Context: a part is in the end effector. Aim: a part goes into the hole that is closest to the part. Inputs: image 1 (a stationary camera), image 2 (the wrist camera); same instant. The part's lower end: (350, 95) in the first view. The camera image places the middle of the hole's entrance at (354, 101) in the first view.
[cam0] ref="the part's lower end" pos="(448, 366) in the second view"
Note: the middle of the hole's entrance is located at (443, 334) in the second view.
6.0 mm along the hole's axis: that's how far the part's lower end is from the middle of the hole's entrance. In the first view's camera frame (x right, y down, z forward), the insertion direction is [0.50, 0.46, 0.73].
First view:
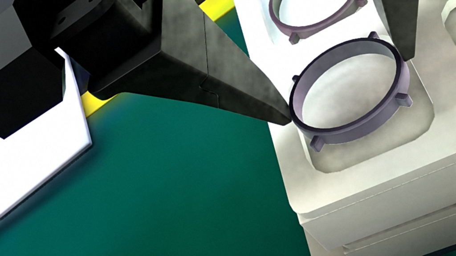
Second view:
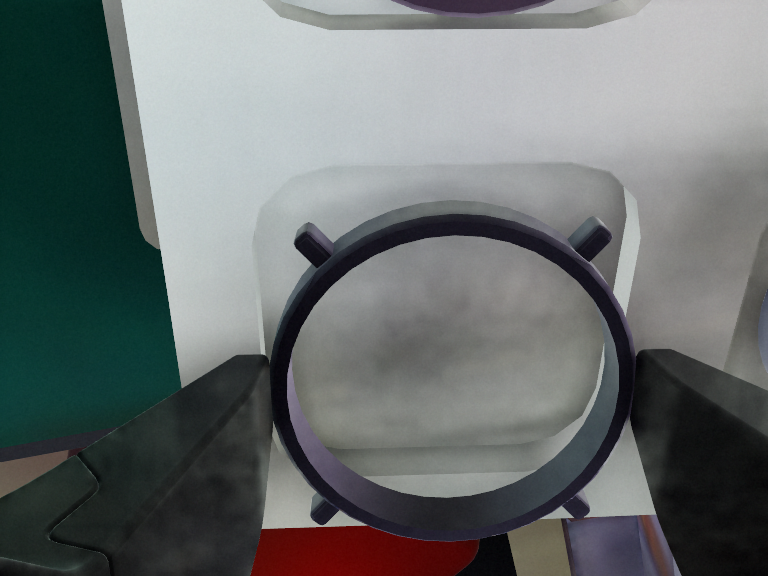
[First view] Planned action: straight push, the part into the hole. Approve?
No. Swing the part's back end 11 deg towards the camera, pivoting on its leading end. Then push it straight in.
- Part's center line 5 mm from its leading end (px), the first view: (344, 87)
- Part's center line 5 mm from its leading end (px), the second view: (451, 383)
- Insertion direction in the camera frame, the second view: [-0.06, -0.53, 0.84]
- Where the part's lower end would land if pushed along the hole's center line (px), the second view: (443, 340)
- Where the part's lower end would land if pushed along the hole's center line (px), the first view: (355, 103)
